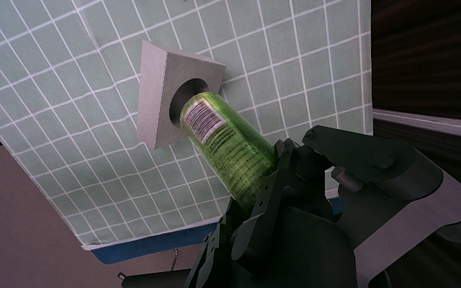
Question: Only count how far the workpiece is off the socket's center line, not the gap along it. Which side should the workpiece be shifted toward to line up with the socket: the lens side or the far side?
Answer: the lens side

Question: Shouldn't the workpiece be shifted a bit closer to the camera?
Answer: Yes

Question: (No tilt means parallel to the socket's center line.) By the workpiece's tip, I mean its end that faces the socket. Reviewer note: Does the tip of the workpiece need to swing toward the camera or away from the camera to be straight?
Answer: The tip needs to swing 11° toward the camera.

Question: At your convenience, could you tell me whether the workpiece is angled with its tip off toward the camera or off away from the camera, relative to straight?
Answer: Away

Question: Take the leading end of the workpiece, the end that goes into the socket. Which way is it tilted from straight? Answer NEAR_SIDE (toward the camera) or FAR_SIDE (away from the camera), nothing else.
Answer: FAR_SIDE

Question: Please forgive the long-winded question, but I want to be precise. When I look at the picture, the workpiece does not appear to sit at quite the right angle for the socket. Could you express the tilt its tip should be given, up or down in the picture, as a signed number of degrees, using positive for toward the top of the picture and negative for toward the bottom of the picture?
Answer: -12°

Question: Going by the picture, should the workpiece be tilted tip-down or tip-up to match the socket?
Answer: tip-down

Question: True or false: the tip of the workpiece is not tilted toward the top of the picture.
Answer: False
